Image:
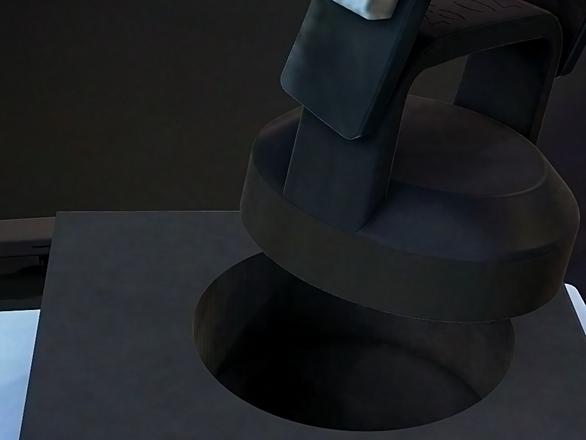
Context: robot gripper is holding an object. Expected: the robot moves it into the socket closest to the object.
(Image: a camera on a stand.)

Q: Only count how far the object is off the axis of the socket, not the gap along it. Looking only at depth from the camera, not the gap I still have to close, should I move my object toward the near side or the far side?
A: Toward the far side.

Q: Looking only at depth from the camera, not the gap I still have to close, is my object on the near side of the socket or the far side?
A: It's on the near side.
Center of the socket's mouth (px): (353, 325)
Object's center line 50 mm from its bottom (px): (451, 32)

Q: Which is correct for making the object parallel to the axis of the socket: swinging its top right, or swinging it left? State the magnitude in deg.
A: Left, 8 degrees

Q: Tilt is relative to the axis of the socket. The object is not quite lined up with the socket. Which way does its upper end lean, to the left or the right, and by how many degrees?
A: To the right, 8°
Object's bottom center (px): (400, 236)
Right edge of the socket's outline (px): (515, 339)
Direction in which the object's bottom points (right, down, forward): [-0.18, 0.89, 0.43]

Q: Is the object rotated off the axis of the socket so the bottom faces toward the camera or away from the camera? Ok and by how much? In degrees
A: Toward, 7 degrees

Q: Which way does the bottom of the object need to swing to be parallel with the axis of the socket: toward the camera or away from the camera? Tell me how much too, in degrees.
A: Away, 7 degrees
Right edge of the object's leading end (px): (562, 270)
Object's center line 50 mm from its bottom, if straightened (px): (418, 37)
